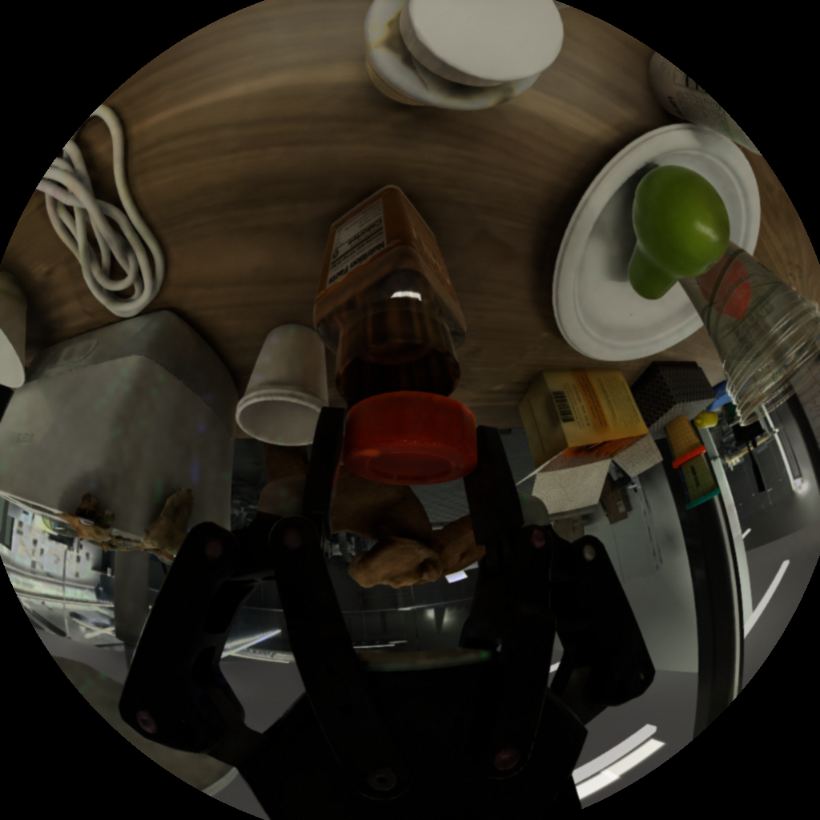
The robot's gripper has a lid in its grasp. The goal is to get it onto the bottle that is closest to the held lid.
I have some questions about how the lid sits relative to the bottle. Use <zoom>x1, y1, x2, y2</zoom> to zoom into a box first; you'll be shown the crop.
<zoom>290, 320, 500, 530</zoom>
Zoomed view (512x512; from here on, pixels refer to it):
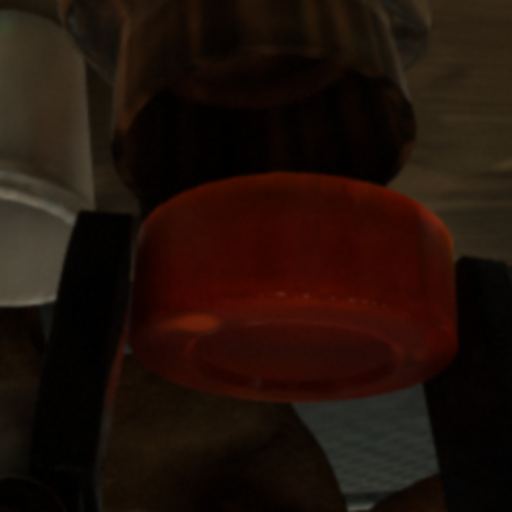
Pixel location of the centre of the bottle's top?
(265, 153)
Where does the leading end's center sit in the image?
(294, 258)
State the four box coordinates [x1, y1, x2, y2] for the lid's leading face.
[136, 171, 452, 316]
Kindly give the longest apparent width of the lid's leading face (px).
315 px
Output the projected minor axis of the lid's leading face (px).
145 px
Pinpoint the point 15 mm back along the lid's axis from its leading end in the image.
(293, 360)
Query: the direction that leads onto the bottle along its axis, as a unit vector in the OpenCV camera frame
[-0.11, -0.85, 0.51]
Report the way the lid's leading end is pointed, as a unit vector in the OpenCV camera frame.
[0.02, -0.87, 0.49]
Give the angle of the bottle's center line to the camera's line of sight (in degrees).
54°
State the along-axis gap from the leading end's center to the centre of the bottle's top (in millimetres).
4.7 mm
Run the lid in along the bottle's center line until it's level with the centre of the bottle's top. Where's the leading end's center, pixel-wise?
(291, 229)
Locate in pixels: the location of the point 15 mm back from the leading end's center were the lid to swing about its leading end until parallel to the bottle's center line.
(307, 358)
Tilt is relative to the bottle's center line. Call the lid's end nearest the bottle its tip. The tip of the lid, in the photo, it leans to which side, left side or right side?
right
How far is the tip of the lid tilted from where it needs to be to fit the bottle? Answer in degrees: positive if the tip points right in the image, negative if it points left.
+7°
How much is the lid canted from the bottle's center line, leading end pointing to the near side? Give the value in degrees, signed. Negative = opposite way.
1
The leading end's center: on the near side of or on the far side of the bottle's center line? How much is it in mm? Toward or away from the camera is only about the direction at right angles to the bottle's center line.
Far side, 19.0 mm
